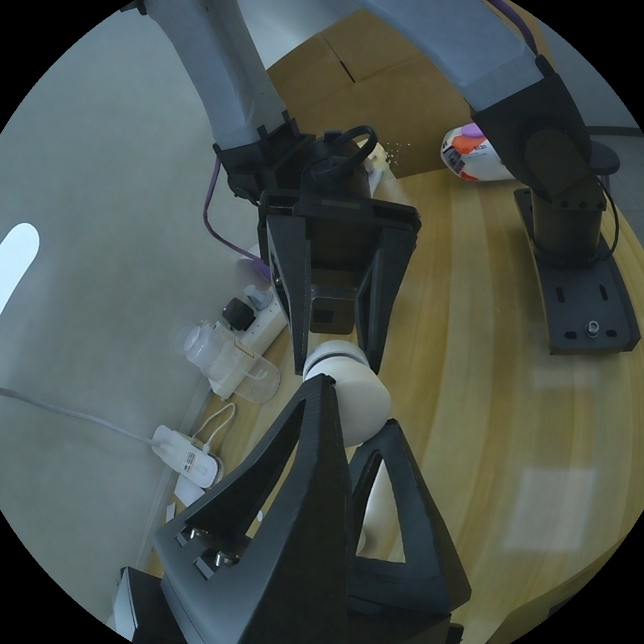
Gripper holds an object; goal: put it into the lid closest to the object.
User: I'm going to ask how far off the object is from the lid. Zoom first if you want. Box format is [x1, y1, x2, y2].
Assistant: [280, 280, 430, 430]
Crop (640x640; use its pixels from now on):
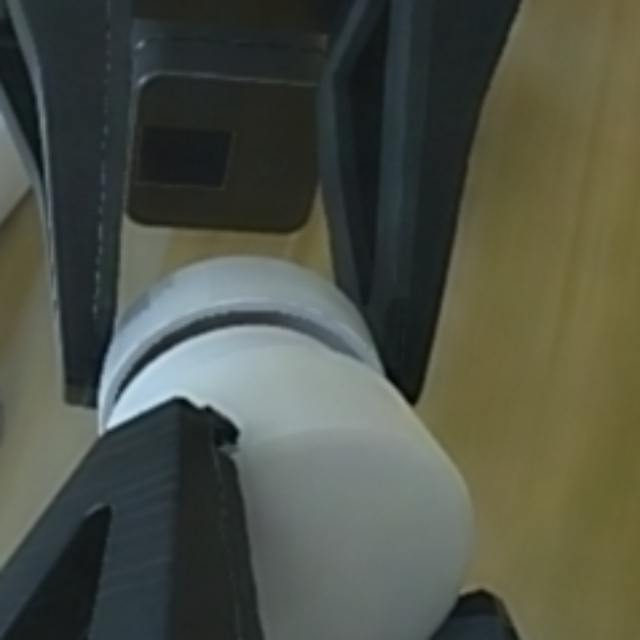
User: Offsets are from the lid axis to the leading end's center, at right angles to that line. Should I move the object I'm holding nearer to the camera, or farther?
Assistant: I should move it farther.
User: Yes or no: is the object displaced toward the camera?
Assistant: Yes
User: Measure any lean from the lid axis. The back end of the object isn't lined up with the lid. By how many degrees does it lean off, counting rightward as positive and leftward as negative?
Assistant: +10°
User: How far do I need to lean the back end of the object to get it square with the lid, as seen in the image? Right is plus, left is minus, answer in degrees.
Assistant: -10°
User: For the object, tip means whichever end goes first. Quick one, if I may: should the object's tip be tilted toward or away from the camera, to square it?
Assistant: Toward
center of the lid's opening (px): [246, 426]
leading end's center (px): [237, 447]
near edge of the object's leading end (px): [219, 330]
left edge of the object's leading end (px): [104, 479]
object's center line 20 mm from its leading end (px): [291, 562]
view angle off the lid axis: 37°
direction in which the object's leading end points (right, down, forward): [-0.20, -0.31, 0.93]
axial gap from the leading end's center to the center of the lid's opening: 8.8 mm
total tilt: 11°
